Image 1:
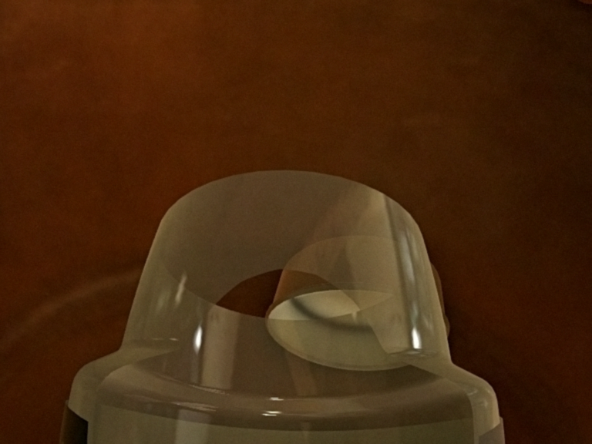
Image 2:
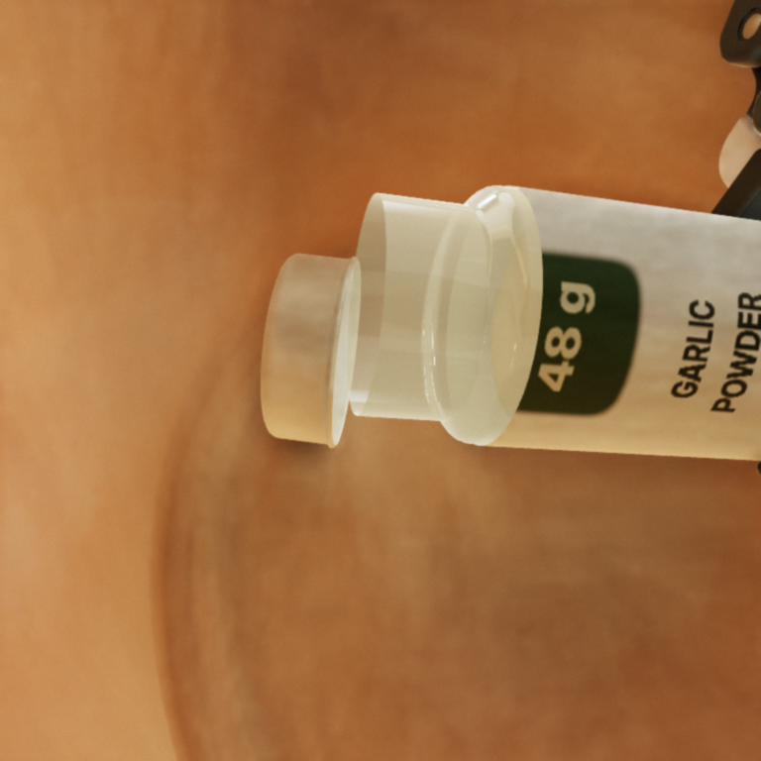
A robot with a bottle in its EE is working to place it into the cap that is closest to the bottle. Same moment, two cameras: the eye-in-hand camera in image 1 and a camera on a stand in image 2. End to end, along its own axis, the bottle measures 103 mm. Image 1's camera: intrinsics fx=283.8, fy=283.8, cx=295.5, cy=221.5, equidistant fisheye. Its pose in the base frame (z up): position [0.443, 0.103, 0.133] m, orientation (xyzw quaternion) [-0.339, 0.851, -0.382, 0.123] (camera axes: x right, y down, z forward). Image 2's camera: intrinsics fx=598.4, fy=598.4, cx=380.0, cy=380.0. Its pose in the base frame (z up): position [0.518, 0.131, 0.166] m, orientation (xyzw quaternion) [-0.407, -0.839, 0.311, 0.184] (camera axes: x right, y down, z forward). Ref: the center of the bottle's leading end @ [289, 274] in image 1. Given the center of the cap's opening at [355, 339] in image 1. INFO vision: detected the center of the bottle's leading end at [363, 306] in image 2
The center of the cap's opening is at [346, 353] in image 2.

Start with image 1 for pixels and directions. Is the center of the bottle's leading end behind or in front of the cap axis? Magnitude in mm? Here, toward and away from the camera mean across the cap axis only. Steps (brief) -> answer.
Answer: Image 1: leading end at [289, 274], cap at [355, 339]
Image 2: leading end at [363, 306], cap at [346, 353]
Let g be the gap along the axis, d the offset away from image 1's camera, and s the offset to the right in image 1
s ≈ -12.7 mm
In image 1 it looks -7.8 mm out along the axis: 0.9 g + 0.43 d + 0.05 s = -7.8
In image 2 it looks -7.9 mm across the axis (down is positive): 0.65 d - 0.76 s = -7.9
Solving: g = 4.9 mm, d = -27.0 mm
Answer: 27.0 mm in front
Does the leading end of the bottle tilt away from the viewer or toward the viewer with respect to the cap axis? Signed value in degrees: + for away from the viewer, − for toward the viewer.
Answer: -9
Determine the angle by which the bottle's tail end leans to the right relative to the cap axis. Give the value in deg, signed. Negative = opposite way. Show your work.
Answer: Leading end at [289, 274]
10 mm back along its center line: [286, 346]
If it were straight, that would be at [269, 341]
The difference has a component of 15.1 px to the right
At about 8.5 px/mm, that's 15.1 / 8.5 = 1.8 mm
Its tail end leans asin(1.8 / 10) = 10° that way, so its leading end points to the left
Answer: 10
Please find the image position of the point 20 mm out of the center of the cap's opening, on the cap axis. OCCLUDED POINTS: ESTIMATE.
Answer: [343, 429]
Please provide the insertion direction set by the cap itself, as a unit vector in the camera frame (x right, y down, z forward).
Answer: [0.20, -0.66, 0.73]
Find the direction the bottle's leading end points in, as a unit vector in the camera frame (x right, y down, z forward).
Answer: [0.02, -0.77, 0.64]
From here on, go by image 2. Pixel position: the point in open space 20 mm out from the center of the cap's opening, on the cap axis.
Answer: [439, 364]
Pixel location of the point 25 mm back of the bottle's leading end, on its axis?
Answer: [506, 320]
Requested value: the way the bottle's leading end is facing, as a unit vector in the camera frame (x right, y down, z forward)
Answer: [-0.98, -0.07, -0.19]
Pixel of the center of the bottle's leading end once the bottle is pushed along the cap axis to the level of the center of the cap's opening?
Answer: [334, 303]
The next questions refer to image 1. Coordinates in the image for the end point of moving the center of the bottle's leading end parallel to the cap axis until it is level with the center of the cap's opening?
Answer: [296, 248]
